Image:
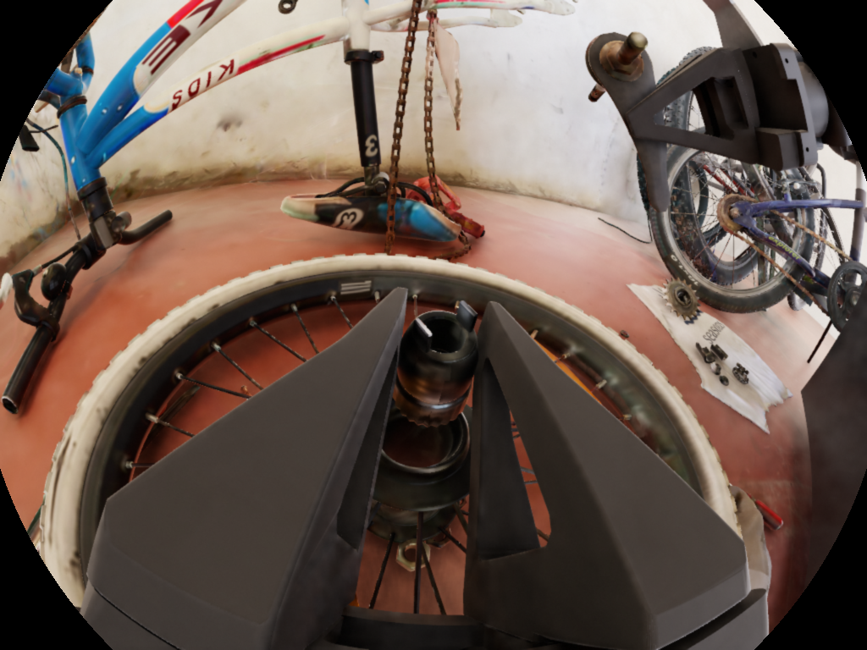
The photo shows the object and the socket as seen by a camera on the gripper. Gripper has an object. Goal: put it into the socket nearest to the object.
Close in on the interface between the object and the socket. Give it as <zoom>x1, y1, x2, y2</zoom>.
<zoom>280, 310, 540, 570</zoom>
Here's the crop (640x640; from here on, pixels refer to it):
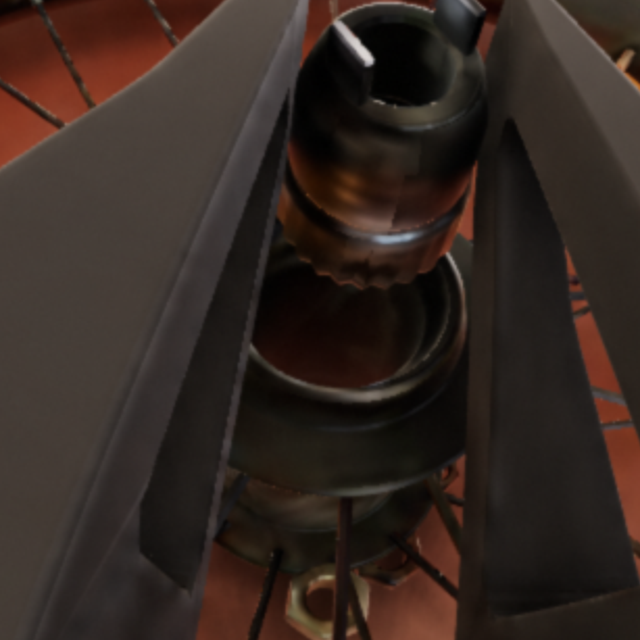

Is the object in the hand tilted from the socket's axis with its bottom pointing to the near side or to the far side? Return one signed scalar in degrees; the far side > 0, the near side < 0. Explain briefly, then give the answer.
Bottom at (365, 215)
30 mm back along its center line: (399, 65)
If it were straight, that would be at (405, 32)
The difference has a component of 29.5 px to the near side
At about 5.71 px/mm, that's 29.5 / 5.71 = 5.2 mm
Its top leans asin(5.2 / 30) = 10° that way, so its bottom points to the far side
=> 10
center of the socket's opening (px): (338, 285)
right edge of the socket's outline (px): (452, 307)
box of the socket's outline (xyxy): [221, 198, 452, 387]
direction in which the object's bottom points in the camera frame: [-0.13, 0.69, 0.72]
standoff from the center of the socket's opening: 16.7 mm
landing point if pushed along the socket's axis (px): (350, 287)
